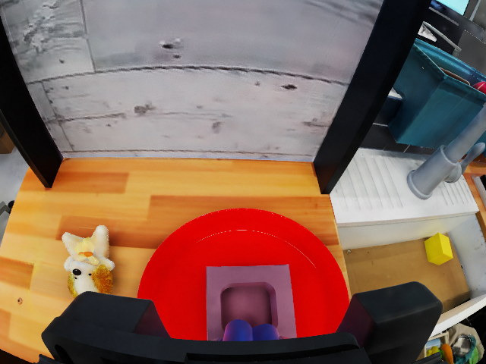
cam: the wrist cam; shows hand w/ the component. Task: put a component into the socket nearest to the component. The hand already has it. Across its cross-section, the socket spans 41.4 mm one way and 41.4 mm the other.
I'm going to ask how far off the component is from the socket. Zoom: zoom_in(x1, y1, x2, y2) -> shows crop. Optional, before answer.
zoom_in(180, 214, 330, 364)
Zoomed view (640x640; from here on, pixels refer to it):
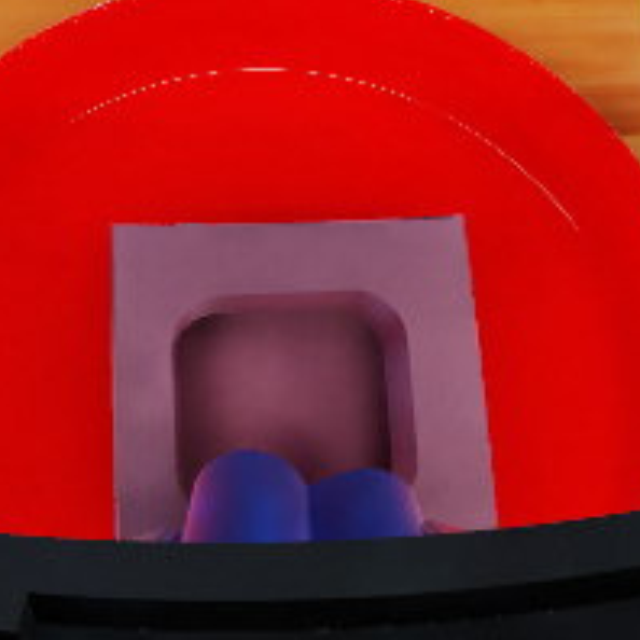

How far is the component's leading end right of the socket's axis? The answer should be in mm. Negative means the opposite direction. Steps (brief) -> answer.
Leading end at (294, 556), socket at (295, 406)
Gap along the axis ≈ 8.9 mm
Pushed straight in, it lands at (287, 553)
Its miss has a component of 8.7 px left
Scale that way ≈ 5.91 px/mm
Offset = 8.7 / 5.91 = 1.5 mm
Final answer: -1.5

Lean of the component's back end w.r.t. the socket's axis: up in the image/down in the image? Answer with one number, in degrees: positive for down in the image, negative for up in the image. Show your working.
Leading end at (294, 556)
10 mm back along its center line: (295, 583)
If it were straight, that would be at (303, 559)
The difference has a component of 23.8 px down in the image
At about 6.21 px/mm, that's 23.8 / 6.21 = 3.8 mm
Its back end leans asin(3.8 / 10) = 22° that way, so its leading end points up in the image
Final answer: 22

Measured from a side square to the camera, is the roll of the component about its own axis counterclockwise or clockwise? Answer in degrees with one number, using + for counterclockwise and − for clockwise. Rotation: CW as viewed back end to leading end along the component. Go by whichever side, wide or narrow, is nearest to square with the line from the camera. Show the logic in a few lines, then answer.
Across its leading end, its midline runs from (183, 536) to (404, 570)
Square to the camera, that would run from (182, 557) to (406, 549)
So it's rolled about 13° clockwise
Final answer: -13

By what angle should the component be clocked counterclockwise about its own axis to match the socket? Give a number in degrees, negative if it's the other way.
13

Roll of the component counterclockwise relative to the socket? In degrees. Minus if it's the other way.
-13

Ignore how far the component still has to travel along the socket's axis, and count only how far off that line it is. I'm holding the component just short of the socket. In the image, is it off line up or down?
down

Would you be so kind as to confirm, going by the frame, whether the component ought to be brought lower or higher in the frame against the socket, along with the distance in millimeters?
Higher, 26.0 mm

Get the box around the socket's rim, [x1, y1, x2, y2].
[170, 286, 423, 528]

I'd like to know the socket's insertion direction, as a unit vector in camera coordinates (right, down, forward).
[-0.11, 0.56, 0.82]

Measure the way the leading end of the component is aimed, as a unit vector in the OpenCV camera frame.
[0.01, 0.20, 0.98]

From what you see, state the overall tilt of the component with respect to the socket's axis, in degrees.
24°
